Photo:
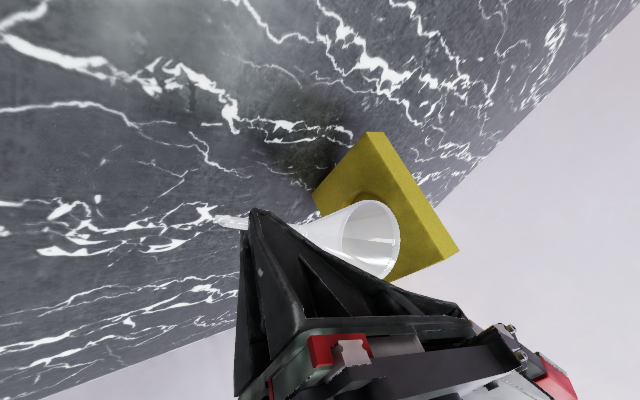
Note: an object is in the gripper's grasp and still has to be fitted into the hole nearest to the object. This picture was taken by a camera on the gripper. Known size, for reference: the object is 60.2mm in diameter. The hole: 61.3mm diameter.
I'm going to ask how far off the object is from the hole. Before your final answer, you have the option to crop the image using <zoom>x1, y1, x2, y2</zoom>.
<zoom>110, 30, 480, 400</zoom>
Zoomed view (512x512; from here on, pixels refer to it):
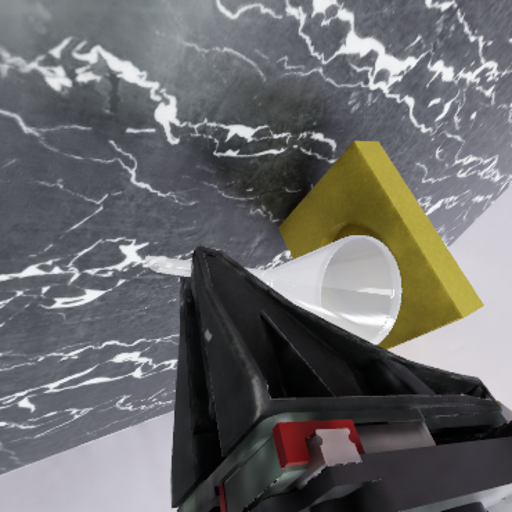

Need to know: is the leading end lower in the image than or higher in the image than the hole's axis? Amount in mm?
Lower, 8.9 mm

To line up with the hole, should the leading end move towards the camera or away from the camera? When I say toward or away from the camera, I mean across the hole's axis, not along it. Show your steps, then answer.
Leading end at (355, 291), hole at (354, 274)
Gap along the axis ≈ 11.4 mm
Pushed straight in, it lands at (369, 286)
Its miss has a component of 10.4 px towards the camera
Scale that way ≈ 1.31 px/mm
Offset = 10.4 / 1.31 = 7.9 mm
Answer: Away

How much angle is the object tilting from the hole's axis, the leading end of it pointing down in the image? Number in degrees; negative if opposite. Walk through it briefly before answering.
Leading end at (355, 291)
50 mm back along its center line: (277, 280)
If it were straight, that would be at (282, 318)
The difference has a component of 37.2 px up in the image
At about 2.23 px/mm, that's 37.2 / 2.23 = 16.7 mm
Its back end leans asin(16.7 / 50) = 20° that way, so its leading end points down in the image
Answer: 20
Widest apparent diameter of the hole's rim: 109 px
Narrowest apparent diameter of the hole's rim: 78 px
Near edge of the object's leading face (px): (401, 277)
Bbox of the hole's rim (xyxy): [317, 221, 400, 327]
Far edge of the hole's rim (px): (321, 286)
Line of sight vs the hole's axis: 44 degrees
